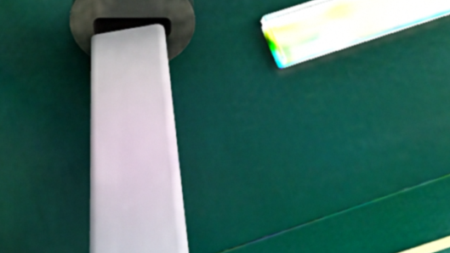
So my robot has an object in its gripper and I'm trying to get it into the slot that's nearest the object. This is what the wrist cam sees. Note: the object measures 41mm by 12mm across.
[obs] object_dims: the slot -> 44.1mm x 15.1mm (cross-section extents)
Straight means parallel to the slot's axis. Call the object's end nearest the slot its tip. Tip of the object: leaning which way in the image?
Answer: Left

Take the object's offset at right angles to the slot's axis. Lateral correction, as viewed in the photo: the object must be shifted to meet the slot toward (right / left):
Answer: Right

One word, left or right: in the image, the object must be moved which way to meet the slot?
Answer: right

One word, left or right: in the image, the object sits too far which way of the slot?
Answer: left

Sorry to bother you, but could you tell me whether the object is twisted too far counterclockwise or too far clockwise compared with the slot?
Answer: Counterclockwise
